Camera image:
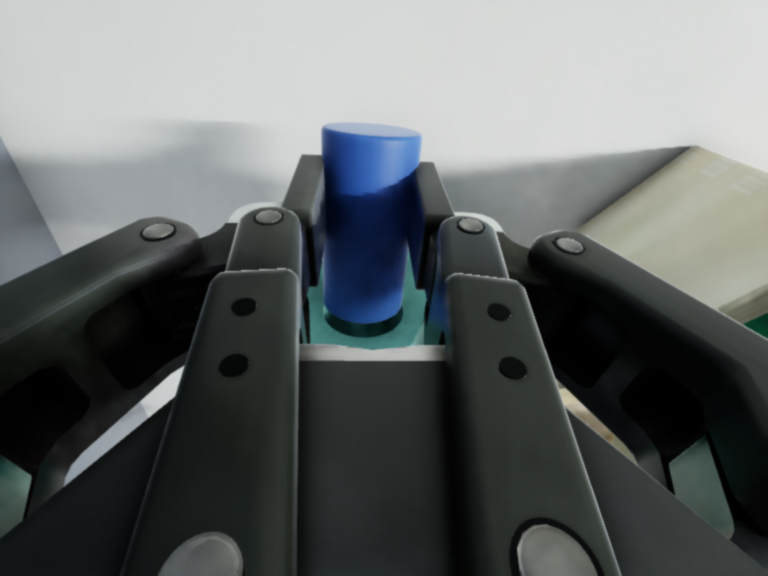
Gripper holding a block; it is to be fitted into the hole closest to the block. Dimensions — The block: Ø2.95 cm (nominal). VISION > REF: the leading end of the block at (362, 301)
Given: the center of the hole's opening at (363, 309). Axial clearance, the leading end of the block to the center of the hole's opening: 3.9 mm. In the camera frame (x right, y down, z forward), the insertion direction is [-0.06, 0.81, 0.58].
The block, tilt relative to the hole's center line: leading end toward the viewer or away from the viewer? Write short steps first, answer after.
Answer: Leading end at (362, 301)
50 mm back along its center line: (370, 164)
If it were straight, that would be at (367, 167)
The difference has a component of 4.0 px away from the viewer
At about 1.0 px/mm, that's 4.0 / 1.0 = 4.0 mm
Its tail end leans asin(4.0 / 50) = 5° that way, so its leading end points toward the viewer
=> Toward

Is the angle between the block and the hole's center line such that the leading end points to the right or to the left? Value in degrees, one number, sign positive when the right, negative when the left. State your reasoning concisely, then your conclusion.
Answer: Leading end at (362, 301)
50 mm back along its center line: (370, 164)
If it were straight, that would be at (367, 167)
The difference has a component of 3.1 px to the right
At about 3.33 px/mm, that's 3.1 / 3.33 = 0.9 mm
Its tail end leans asin(0.9 / 50) = 1° that way, so its leading end points to the left
=> -1

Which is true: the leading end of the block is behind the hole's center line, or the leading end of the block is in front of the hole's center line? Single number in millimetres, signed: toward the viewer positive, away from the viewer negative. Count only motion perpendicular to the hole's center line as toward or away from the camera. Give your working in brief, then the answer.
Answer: Leading end at (362, 301), hole at (363, 309)
Gap along the axis ≈ 3.9 mm
Pushed straight in, it lands at (362, 309)
Its miss has a component of 0.4 px away from the viewer
Scale that way ≈ 1.65 px/mm
Offset = 0.4 / 1.65 = 0.2 mm
=> -0.2
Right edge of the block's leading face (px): (401, 303)
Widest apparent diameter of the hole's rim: 80 px
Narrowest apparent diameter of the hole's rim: 51 px
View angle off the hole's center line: 51 degrees
